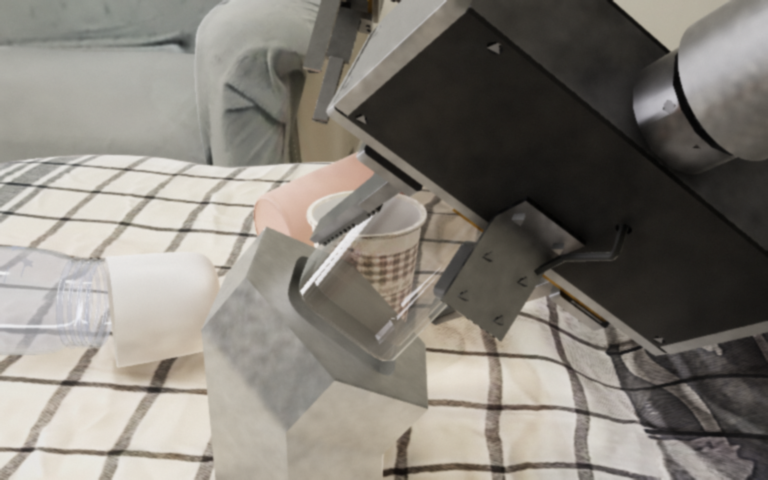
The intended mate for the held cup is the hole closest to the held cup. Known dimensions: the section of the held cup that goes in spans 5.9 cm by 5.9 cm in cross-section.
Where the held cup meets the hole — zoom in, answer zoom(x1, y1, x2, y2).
zoom(200, 140, 480, 420)
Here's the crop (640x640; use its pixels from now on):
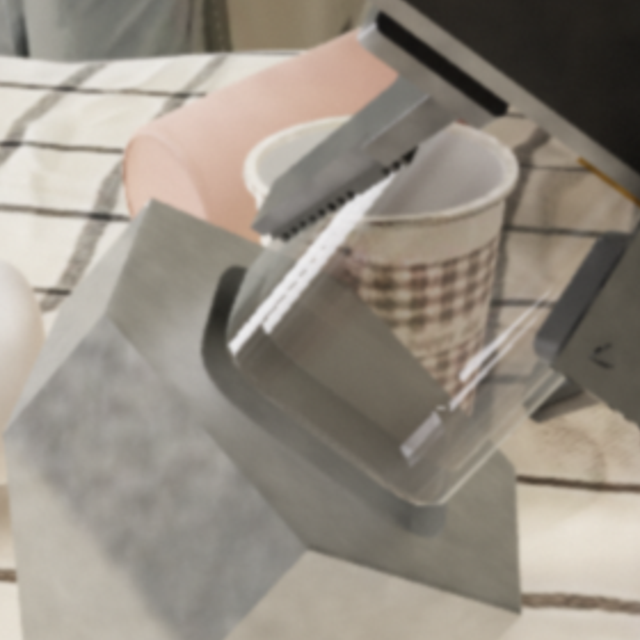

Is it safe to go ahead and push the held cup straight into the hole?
Not yet. Roll the held cup 3 degrees counterclockwise, as seen from its rear end. Then slide it straight in.

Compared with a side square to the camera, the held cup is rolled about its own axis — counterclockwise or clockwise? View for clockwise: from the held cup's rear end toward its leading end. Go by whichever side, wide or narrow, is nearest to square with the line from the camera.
Counterclockwise
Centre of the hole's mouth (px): (331, 396)
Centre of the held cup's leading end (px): (338, 387)
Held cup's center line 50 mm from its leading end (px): (489, 216)
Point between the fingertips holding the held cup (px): (411, 302)
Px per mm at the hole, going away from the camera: 1.9
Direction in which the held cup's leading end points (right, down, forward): [-0.63, 0.72, 0.29]
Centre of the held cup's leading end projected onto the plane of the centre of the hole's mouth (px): (332, 395)
